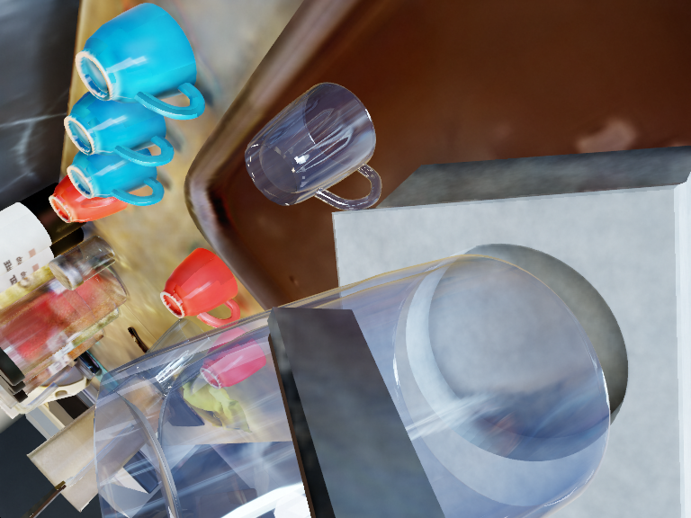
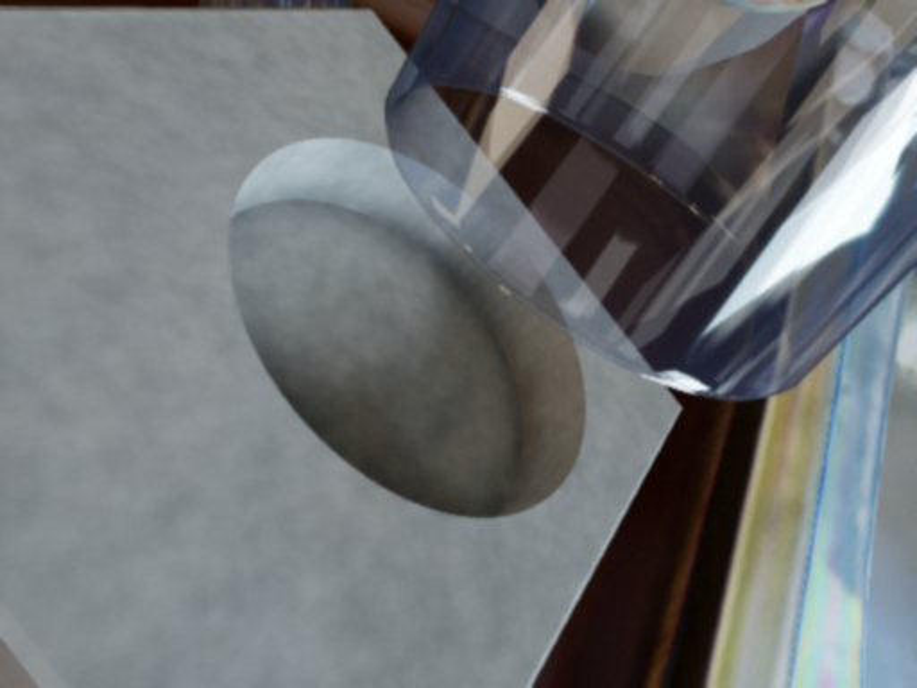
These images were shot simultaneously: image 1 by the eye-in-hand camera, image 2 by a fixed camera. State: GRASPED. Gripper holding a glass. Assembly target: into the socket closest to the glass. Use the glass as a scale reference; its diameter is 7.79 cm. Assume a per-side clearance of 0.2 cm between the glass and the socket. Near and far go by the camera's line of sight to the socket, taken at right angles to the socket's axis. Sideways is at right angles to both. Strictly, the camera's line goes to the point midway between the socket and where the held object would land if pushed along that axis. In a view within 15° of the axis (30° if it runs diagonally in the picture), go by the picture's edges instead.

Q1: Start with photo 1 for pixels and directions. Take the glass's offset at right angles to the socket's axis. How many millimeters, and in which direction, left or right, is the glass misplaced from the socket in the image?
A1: 6.1 mm, right

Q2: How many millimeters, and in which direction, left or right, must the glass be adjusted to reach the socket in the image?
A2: 6.1 mm, left

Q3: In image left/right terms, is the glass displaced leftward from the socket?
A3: No

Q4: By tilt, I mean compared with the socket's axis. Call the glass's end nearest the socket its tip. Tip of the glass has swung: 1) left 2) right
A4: 2

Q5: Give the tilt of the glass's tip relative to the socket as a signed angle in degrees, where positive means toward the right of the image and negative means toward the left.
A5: +15°

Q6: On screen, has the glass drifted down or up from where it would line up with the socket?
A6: Up
